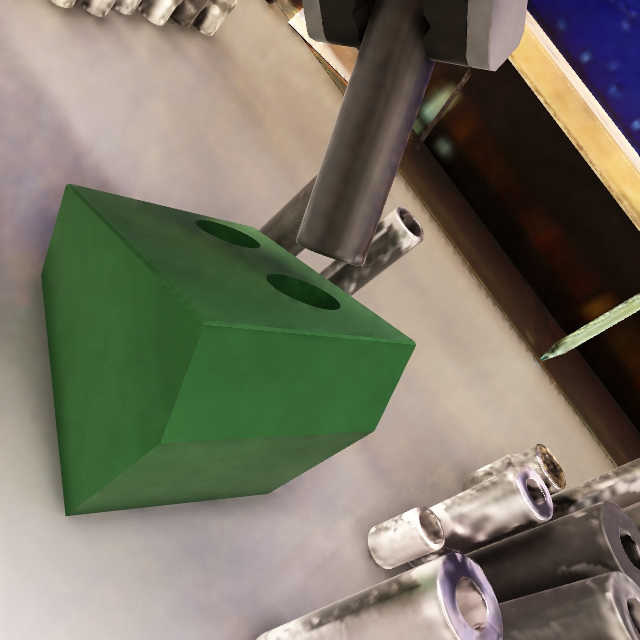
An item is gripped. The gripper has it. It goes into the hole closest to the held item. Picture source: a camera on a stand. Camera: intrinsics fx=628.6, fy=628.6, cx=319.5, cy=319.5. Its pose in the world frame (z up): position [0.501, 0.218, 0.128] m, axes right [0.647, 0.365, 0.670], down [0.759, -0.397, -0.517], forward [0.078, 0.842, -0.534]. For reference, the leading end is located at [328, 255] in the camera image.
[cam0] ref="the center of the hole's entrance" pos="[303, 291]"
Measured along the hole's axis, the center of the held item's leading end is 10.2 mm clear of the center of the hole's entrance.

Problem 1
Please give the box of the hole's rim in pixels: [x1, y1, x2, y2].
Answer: [266, 274, 340, 310]

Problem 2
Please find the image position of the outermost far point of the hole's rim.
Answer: [307, 282]

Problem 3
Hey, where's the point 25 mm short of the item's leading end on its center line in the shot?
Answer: [365, 150]

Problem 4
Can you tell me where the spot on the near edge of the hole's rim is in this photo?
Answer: [299, 301]

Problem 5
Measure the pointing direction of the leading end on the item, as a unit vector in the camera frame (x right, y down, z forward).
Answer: [-0.32, 0.93, 0.16]

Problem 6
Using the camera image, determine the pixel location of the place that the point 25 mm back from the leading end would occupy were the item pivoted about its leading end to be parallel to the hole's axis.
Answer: [372, 152]

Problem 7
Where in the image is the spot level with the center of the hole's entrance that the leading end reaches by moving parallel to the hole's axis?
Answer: [312, 294]

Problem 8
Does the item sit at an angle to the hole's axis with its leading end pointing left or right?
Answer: Right

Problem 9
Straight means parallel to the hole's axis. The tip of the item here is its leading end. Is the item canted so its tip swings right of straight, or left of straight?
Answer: Right

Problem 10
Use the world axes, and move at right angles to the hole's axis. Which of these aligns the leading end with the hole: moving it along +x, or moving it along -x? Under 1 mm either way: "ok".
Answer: -x

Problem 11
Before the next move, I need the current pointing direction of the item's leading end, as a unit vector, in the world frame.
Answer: [0.51, -0.35, -0.79]

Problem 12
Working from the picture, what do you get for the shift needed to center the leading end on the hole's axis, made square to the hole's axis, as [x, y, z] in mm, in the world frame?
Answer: [-1.9, -1.0, -0.7]

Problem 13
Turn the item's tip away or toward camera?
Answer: away

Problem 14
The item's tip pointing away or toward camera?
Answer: toward
